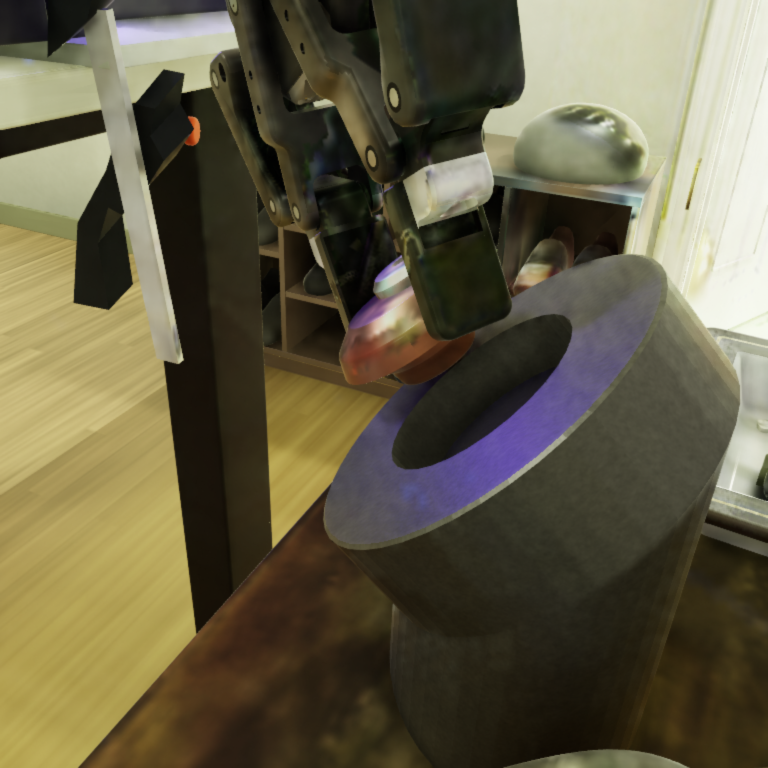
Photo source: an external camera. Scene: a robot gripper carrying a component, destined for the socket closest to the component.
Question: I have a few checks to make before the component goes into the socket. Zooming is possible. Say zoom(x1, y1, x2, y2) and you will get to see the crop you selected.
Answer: zoom(250, 130, 670, 550)
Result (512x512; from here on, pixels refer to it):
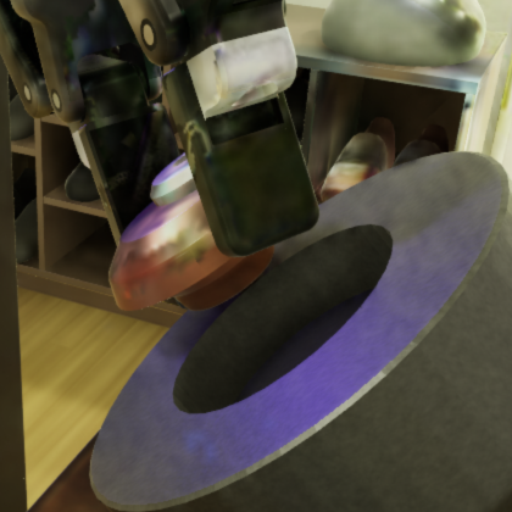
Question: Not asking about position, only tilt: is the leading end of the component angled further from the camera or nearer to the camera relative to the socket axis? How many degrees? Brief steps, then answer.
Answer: If it were straight, the component would be seen about 74° from end-on
It's seen about 72° from end-on
Its rear end leans 74 - 72 = 2° nearer to the camera, so its leading end points further from the camera
Answer: Further, 2 deg
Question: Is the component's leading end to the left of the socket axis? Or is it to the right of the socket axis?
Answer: Left
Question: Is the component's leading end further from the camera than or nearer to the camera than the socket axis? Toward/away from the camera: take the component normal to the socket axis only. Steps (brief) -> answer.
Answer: Leading end at (232,279), socket at (277,315)
Gap along the axis ≈ 2.2 mm
Pushed straight in, it lands at (238,286)
Its miss has a component of 47.0 px further from the camera
Scale that way ≈ 1.45 px/mm
Offset = 47.0 / 1.45 = 32.4 mm
Answer: Further
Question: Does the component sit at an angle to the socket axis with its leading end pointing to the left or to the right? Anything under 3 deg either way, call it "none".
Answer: Left
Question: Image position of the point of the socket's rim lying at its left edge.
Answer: (173,402)
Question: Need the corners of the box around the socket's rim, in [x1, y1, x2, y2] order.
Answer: [172, 225, 392, 413]
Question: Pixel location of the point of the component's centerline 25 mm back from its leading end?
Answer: (167,191)
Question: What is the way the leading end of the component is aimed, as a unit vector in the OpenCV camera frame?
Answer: [0.58, 0.76, 0.29]
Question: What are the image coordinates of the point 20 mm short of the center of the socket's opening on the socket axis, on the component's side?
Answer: (211,238)
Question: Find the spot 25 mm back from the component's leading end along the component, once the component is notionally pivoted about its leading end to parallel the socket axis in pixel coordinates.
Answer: (161,195)
